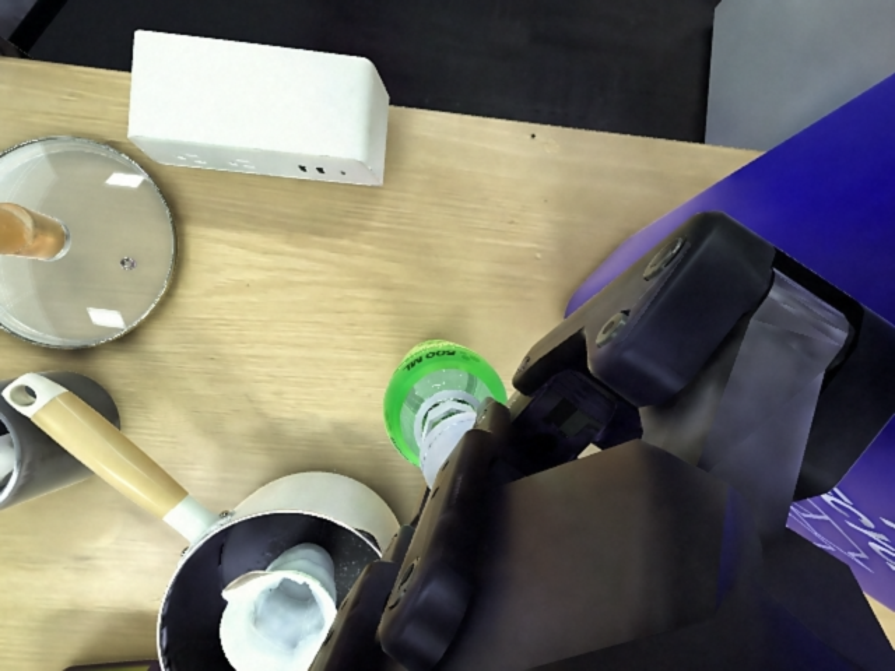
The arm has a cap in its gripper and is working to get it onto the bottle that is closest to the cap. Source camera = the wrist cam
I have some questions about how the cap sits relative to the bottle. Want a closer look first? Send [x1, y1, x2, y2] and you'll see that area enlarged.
[390, 360, 550, 520]
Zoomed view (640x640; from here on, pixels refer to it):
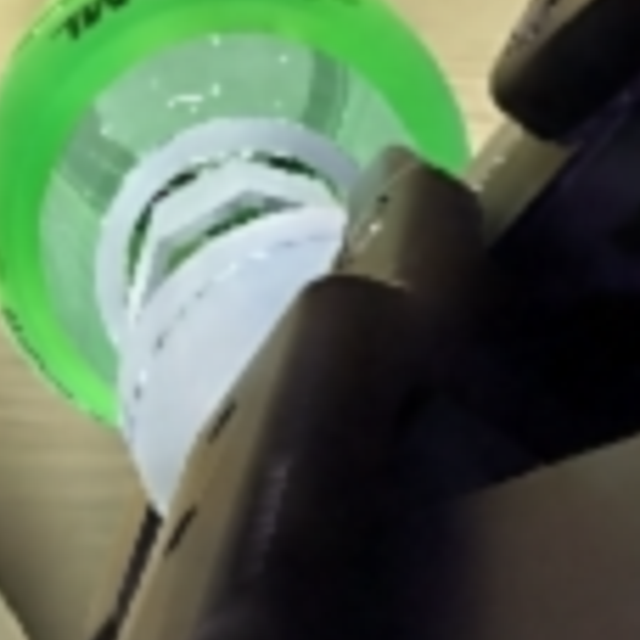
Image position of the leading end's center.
(276, 357)
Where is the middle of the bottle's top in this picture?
(263, 322)
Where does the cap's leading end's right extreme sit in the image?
(425, 282)
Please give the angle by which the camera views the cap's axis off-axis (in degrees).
43.8
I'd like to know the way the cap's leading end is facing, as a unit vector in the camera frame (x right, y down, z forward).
[-0.37, -0.34, 0.86]
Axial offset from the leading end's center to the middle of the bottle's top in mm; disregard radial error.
9 mm
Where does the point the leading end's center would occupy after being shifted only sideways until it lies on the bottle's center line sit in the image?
(272, 350)
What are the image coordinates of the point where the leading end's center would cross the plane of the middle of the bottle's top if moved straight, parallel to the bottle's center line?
(267, 328)
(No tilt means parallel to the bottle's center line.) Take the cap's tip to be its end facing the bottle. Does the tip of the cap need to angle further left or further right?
Further right
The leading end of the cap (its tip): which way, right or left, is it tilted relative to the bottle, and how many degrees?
Left, 11.9°
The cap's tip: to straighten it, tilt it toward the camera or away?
Away, by 24.8°.
